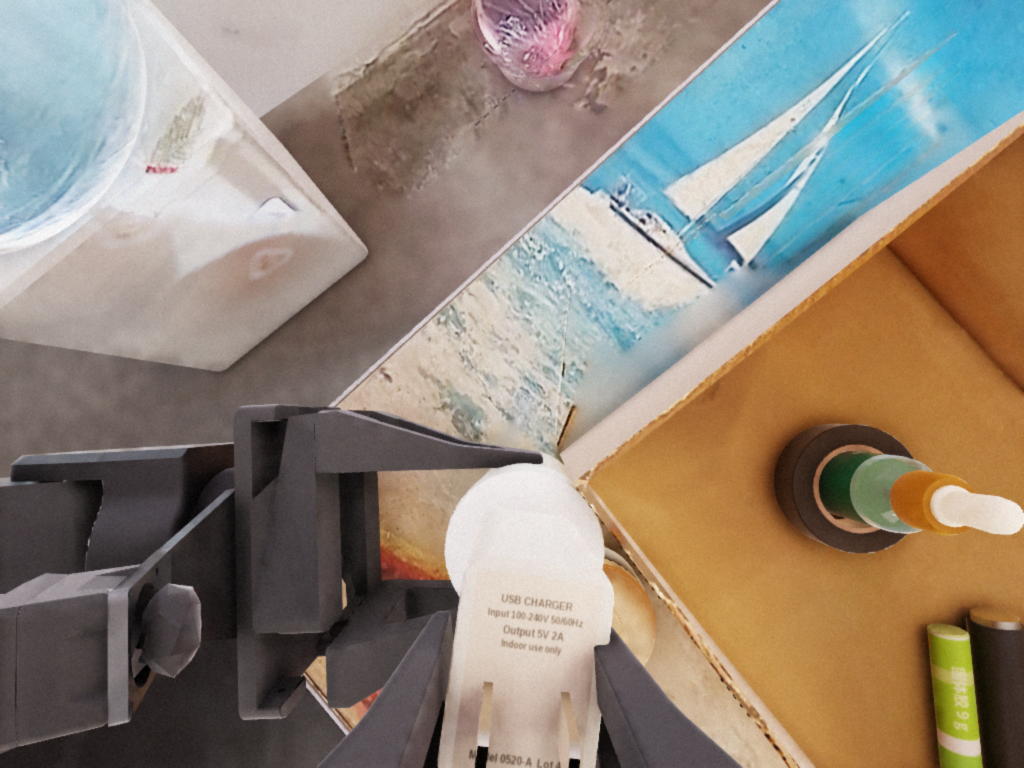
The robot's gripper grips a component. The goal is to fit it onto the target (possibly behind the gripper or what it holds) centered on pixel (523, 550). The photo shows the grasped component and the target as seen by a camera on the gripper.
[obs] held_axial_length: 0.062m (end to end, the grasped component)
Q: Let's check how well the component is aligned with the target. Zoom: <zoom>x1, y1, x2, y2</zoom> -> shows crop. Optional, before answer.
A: <zoom>330, 288, 810, 768</zoom>
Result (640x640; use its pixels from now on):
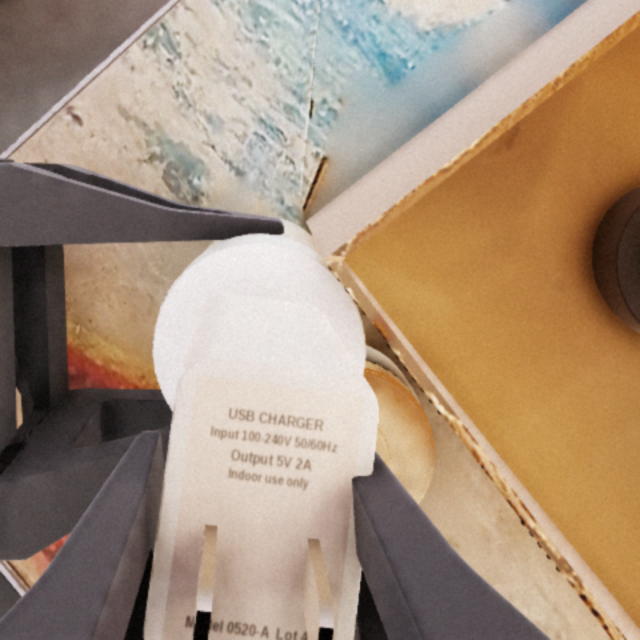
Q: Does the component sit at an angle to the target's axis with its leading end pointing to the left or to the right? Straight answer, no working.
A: left
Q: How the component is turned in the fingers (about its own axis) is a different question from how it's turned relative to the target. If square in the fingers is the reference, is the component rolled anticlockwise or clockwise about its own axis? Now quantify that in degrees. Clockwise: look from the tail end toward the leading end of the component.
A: clockwise, 9 degrees
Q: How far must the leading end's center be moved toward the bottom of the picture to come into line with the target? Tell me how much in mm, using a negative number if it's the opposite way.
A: -2.3
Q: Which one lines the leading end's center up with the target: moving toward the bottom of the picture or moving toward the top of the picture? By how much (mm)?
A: up, 2.3 mm
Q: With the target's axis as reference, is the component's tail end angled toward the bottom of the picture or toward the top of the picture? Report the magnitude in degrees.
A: 0 degrees
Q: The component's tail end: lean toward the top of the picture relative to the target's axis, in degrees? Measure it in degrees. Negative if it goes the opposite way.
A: 0
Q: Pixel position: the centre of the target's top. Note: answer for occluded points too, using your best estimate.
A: [258, 350]
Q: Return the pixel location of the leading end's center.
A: [253, 398]
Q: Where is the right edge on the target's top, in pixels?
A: [365, 351]
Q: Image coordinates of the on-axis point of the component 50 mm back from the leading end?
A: [263, 533]
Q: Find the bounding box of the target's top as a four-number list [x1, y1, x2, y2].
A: [154, 244, 363, 458]
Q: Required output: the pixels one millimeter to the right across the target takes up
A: 4.2
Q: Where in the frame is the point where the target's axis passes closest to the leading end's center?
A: [254, 386]
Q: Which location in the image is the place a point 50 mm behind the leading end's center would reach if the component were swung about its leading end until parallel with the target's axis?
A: [240, 535]
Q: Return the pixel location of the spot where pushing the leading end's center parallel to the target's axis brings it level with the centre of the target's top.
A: [257, 360]
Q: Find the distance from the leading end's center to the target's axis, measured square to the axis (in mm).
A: 2.3 mm
